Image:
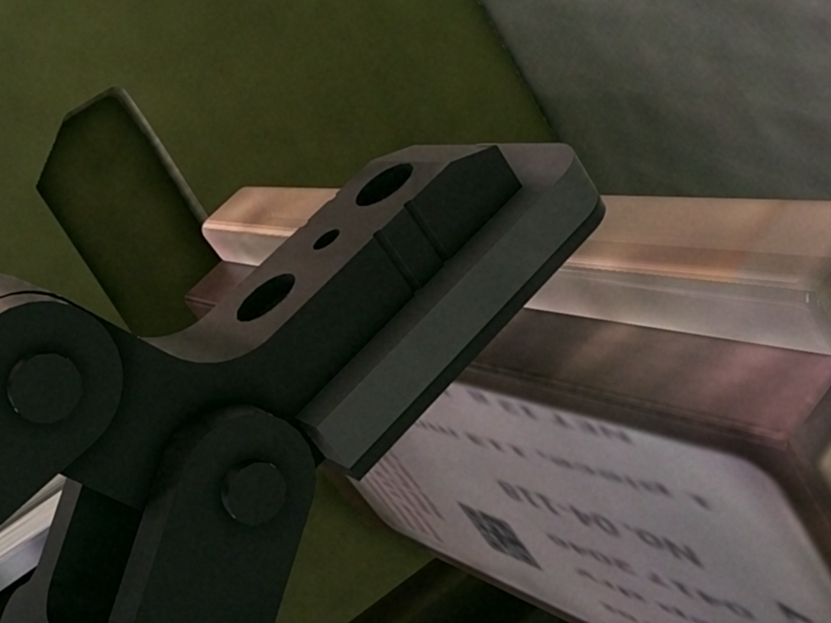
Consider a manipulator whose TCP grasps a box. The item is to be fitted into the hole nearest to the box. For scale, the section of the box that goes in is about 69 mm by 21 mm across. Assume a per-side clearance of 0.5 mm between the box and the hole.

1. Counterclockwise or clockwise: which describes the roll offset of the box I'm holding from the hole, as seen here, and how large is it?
Counterclockwise, 8°.
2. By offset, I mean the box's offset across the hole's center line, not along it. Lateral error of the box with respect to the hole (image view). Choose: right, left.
Right
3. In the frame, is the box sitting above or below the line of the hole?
Below
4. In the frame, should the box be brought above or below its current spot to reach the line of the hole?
Above
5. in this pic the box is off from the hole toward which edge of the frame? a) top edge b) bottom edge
b
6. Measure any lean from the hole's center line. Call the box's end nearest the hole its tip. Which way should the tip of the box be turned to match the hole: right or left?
Right
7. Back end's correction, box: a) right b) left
b
